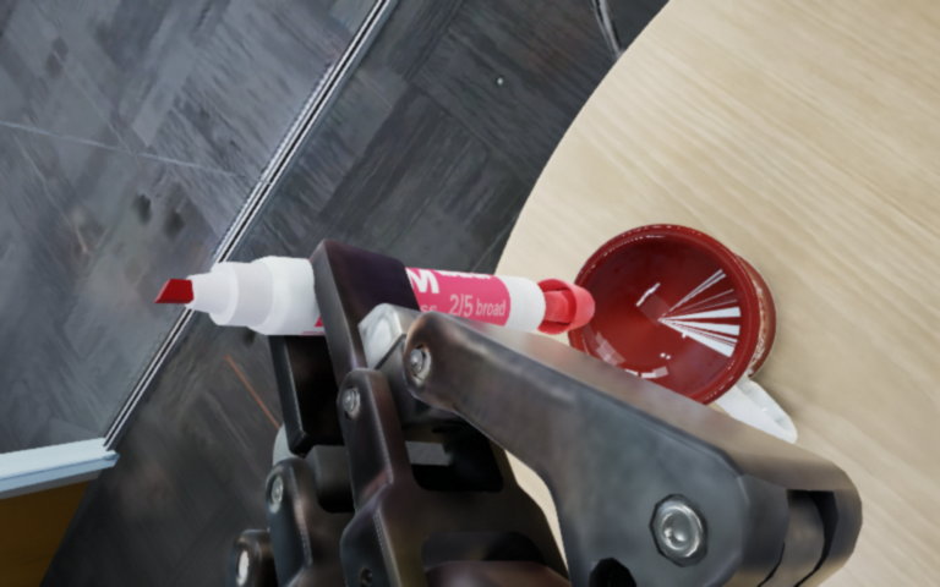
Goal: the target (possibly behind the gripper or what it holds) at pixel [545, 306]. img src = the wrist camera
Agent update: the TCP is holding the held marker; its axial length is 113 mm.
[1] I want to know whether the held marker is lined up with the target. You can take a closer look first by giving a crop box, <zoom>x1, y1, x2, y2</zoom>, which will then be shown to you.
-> <zoom>440, 240, 590, 390</zoom>
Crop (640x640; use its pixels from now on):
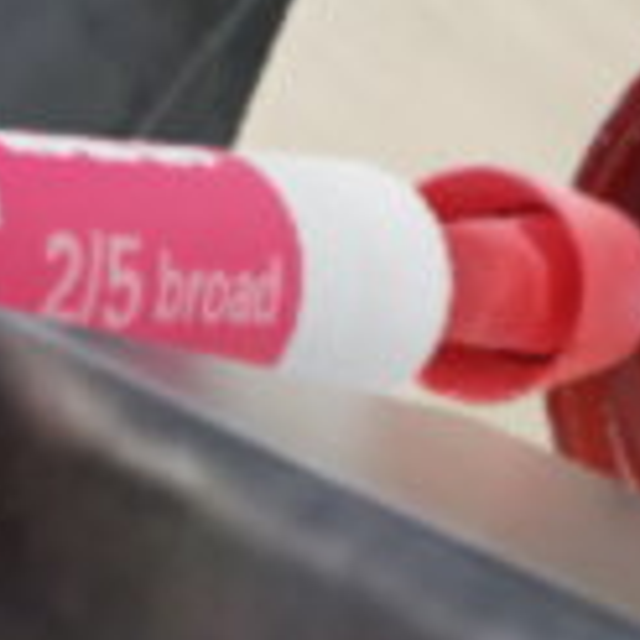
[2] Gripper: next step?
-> Swing the held marker's back end 12° towards the camera, pivoting on its leading end. Move the held marker 3.4 mm towards the camera. Then slide it straight on.
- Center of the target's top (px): [449, 283]
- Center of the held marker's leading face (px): [353, 285]
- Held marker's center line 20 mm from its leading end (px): [177, 277]
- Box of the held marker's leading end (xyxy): [257, 162, 454, 408]
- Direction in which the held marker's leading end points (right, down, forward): [0.66, 0.04, 0.75]
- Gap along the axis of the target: 10.1 mm
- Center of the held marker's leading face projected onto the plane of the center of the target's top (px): [408, 286]
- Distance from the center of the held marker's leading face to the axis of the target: 3.4 mm
